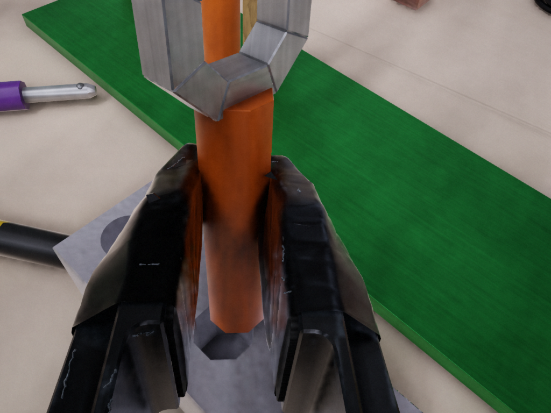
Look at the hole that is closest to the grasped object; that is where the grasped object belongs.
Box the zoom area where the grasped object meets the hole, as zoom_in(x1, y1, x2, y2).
zoom_in(120, 140, 350, 370)
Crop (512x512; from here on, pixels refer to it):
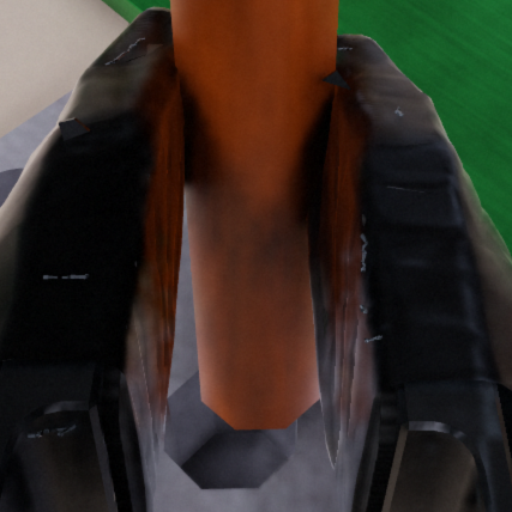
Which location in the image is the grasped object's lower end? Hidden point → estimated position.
[261, 381]
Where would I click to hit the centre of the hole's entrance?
[231, 423]
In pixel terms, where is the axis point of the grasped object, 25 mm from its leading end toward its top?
[259, 247]
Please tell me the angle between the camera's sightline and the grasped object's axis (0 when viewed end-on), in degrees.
37
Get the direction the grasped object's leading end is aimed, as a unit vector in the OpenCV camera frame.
[-0.05, 0.76, 0.65]
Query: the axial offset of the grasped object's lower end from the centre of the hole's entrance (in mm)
9.6
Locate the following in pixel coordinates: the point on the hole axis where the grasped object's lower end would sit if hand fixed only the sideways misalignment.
[229, 394]
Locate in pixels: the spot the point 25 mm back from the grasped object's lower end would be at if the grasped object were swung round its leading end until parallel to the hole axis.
[258, 287]
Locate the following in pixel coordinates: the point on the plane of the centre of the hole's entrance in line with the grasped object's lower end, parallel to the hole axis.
[261, 409]
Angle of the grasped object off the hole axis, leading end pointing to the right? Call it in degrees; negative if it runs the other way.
-1
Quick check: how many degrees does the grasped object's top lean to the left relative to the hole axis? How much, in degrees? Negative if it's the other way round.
-1
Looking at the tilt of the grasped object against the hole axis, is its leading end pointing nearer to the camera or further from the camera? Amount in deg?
13 degrees nearer
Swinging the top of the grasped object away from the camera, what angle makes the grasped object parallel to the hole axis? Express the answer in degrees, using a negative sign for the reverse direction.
-13
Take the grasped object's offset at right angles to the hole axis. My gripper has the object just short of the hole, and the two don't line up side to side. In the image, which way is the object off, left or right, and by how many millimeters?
Right, 4.2 mm
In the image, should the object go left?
Yes
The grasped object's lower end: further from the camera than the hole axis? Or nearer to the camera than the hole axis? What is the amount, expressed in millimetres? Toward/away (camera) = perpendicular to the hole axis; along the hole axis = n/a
1.6 mm further
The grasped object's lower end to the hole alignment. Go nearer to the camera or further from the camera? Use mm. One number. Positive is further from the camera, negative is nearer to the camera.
-1.6
